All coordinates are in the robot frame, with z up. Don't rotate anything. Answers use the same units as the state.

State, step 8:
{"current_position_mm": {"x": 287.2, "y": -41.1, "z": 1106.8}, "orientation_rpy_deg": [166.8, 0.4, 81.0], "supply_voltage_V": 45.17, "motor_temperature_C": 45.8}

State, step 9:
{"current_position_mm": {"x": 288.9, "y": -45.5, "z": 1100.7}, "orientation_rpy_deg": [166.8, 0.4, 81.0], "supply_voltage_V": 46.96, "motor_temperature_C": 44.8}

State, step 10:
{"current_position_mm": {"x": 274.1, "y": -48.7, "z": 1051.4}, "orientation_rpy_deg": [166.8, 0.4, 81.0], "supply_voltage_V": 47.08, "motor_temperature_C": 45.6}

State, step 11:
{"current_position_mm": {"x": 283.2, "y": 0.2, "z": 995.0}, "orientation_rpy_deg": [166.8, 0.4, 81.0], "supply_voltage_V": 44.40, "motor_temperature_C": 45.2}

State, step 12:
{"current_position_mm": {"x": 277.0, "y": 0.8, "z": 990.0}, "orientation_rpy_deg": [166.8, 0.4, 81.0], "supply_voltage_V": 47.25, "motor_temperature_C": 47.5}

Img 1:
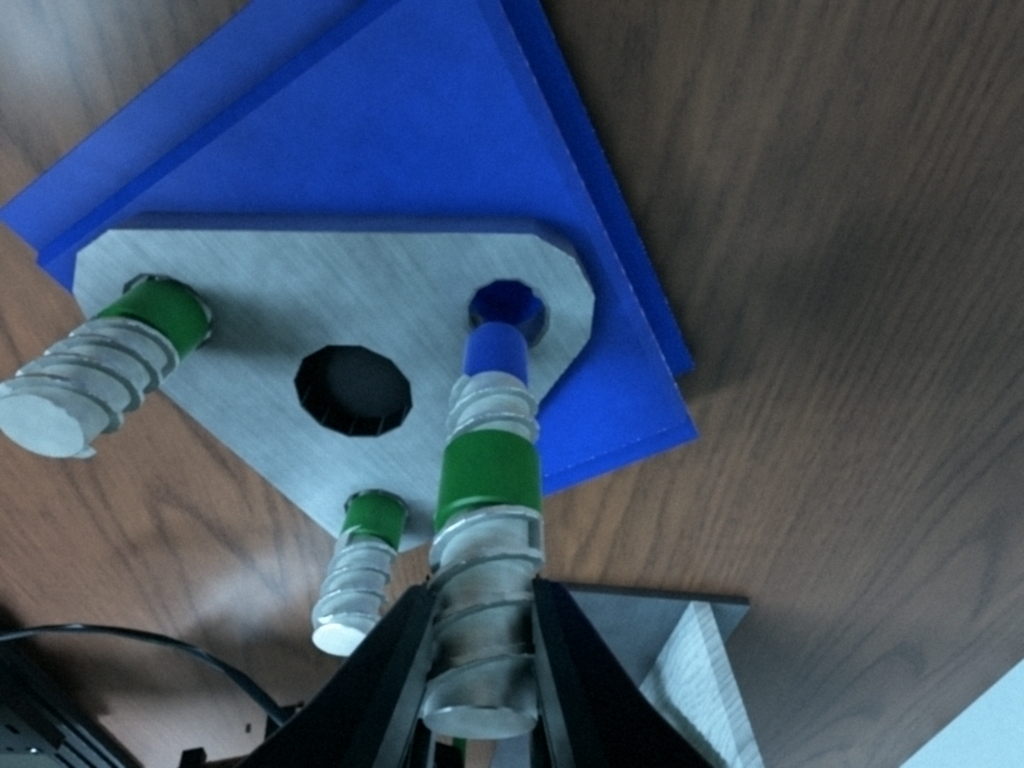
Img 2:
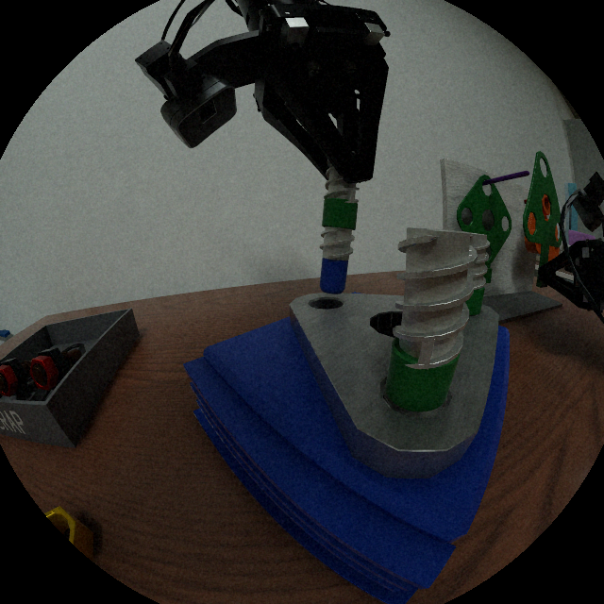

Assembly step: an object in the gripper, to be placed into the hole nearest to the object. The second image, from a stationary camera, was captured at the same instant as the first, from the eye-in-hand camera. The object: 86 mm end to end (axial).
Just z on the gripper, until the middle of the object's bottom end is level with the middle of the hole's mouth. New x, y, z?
{"x": 277.0, "y": 0.8, "z": 982.3}
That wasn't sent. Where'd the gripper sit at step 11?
{"x": 283.2, "y": 0.2, "z": 995.0}
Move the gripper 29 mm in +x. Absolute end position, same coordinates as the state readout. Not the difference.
{"x": 306.0, "y": 0.8, "z": 990.0}
